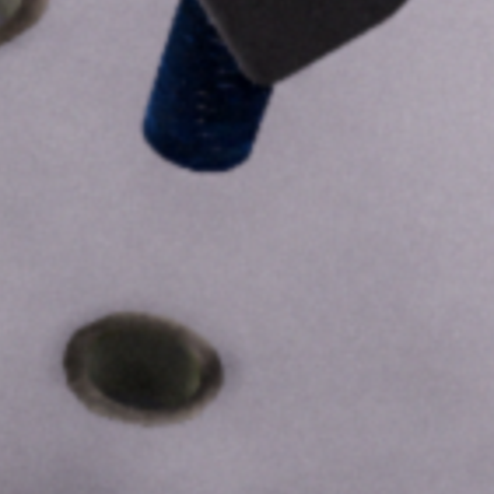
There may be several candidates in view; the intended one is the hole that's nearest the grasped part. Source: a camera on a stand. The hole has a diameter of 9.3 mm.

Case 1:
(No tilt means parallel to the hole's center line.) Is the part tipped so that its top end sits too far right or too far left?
right

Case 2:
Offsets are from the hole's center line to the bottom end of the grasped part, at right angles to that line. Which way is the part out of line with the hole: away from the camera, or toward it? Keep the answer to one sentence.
It is out of line toward the camera.

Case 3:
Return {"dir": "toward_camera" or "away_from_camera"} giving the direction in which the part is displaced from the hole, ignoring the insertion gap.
{"dir": "toward_camera"}

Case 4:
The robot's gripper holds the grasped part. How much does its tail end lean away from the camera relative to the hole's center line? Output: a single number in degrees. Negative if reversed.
1.8

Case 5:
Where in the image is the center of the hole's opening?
x=143, y=368

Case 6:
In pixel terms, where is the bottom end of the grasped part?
x=196, y=136

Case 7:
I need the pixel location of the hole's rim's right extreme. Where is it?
x=201, y=379

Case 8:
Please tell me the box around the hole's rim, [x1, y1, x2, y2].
[84, 327, 200, 410]

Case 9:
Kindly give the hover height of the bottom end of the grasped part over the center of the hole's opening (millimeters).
29 mm

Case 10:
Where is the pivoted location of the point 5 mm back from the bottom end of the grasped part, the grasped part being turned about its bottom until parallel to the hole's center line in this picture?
x=206, y=89

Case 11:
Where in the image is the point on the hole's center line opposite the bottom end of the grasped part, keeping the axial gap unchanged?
x=190, y=120

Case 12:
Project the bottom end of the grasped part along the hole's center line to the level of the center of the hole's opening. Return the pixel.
x=148, y=383
